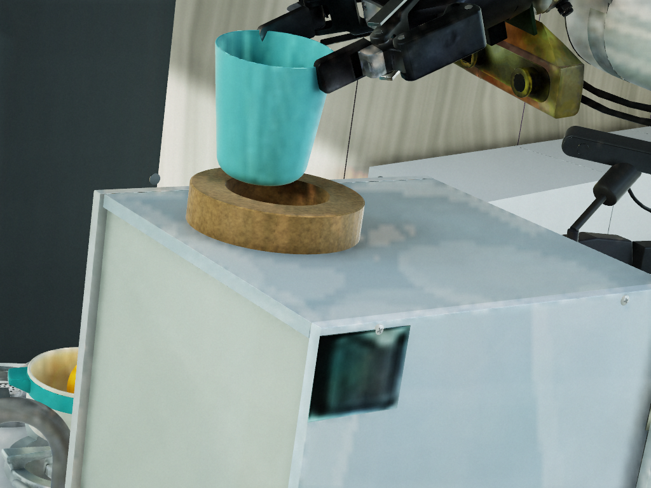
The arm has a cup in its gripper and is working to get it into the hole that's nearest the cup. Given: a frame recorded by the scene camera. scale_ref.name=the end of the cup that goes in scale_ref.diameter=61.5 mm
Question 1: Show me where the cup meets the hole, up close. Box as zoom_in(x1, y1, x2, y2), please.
zoom_in(180, 20, 410, 250)
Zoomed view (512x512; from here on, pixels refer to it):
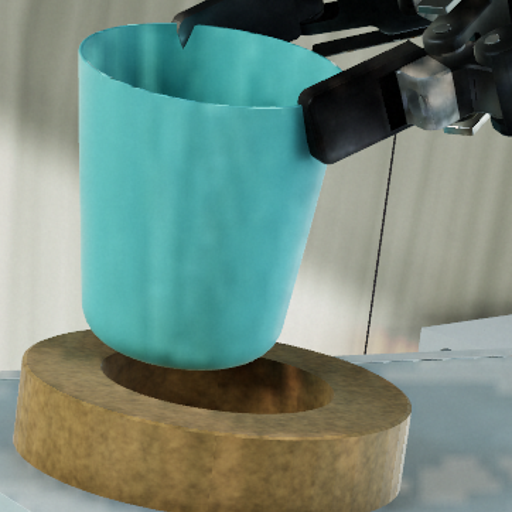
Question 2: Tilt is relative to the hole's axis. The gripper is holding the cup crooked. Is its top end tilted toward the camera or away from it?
toward
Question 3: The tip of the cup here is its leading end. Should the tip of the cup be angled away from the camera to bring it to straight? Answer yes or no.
no
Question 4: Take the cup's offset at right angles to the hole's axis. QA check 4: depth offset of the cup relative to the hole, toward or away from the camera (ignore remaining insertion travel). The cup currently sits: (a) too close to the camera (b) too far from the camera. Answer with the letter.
b
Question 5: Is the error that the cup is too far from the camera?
Yes
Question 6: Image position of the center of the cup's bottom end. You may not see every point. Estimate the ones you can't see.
[178, 342]
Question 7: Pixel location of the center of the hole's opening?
[217, 379]
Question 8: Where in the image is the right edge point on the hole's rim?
[334, 394]
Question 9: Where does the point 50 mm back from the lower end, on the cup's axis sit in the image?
[199, 179]
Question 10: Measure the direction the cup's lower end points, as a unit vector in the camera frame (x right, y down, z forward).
[-0.13, 0.90, 0.40]
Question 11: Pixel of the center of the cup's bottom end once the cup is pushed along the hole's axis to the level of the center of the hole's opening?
[177, 355]
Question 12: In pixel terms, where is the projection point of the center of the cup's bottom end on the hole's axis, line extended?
[219, 365]
